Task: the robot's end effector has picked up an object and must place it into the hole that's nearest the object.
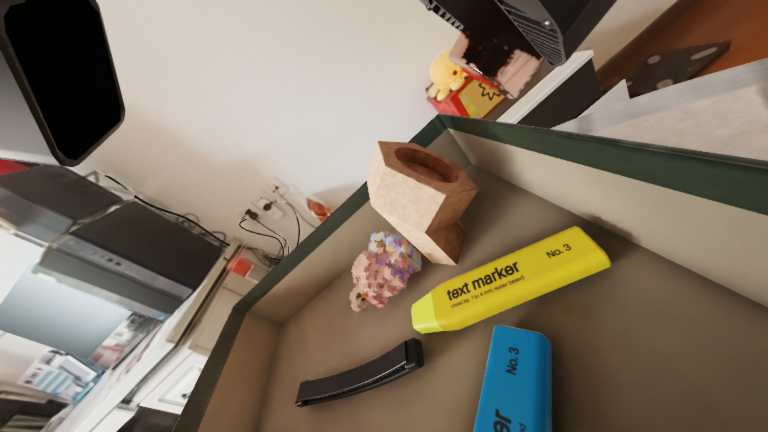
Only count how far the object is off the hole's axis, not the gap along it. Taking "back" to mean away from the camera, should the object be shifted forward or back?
forward

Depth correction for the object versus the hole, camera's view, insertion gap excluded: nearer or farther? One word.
nearer

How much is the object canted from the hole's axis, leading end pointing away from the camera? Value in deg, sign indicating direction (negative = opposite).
-3

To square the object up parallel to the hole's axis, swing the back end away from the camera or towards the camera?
Towards

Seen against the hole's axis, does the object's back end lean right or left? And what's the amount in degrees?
8 degrees right

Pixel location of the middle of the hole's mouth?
(426, 163)

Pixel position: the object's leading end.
(480, 78)

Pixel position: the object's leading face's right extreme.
(513, 100)

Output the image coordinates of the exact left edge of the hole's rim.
(395, 149)

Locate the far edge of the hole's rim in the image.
(431, 154)

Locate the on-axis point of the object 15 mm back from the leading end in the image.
(500, 48)

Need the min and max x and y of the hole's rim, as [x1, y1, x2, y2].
[394, 147, 458, 182]

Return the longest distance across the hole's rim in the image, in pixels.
70

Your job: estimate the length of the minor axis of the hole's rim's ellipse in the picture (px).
23

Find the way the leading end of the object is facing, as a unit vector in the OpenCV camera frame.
[-0.46, 0.72, 0.52]

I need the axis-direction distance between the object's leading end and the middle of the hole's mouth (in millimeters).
53

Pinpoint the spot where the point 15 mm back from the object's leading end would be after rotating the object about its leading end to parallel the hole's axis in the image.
(496, 46)

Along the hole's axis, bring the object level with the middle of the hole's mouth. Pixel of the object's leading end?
(436, 166)
